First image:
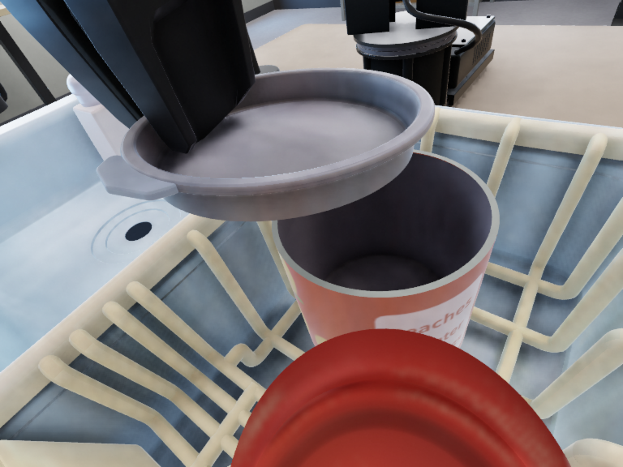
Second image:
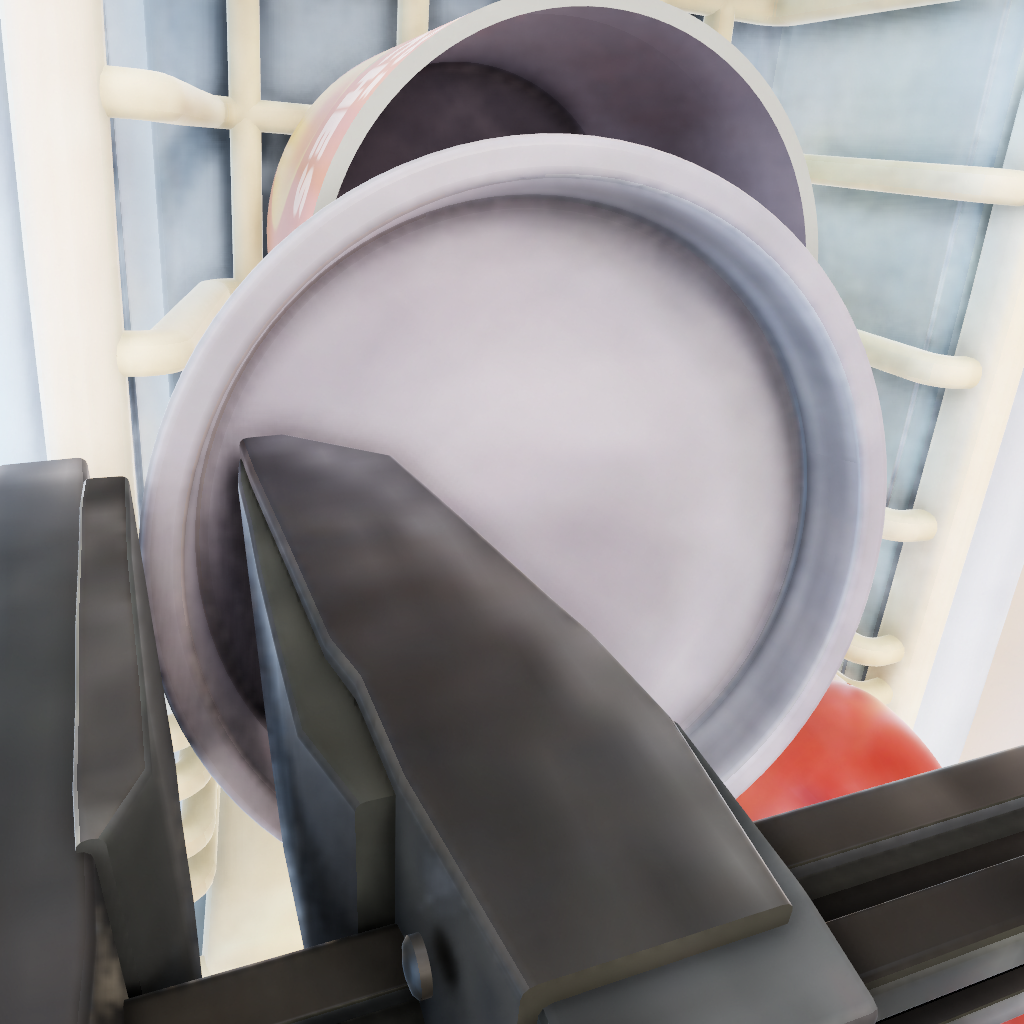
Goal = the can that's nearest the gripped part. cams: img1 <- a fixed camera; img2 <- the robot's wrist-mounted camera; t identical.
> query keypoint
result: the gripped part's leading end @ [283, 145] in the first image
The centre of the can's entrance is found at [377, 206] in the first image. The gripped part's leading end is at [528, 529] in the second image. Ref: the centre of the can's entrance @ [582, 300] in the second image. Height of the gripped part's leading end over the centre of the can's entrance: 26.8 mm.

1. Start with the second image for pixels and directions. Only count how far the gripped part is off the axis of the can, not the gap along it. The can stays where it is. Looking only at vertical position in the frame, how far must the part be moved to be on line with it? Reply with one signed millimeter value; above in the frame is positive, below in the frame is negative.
+15 mm
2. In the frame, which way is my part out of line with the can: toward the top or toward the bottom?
bottom
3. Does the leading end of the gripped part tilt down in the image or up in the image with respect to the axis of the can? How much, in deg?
down, 7°
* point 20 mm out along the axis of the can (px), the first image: [374, 146]
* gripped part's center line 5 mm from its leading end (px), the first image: [279, 124]
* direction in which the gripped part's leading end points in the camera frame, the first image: [0.10, 0.77, 0.63]
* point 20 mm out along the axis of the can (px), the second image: [663, 335]
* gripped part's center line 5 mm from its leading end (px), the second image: [548, 545]
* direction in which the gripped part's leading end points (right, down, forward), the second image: [-0.33, -0.26, 0.91]
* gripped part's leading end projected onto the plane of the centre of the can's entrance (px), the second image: [450, 440]
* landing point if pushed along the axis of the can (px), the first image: [304, 227]
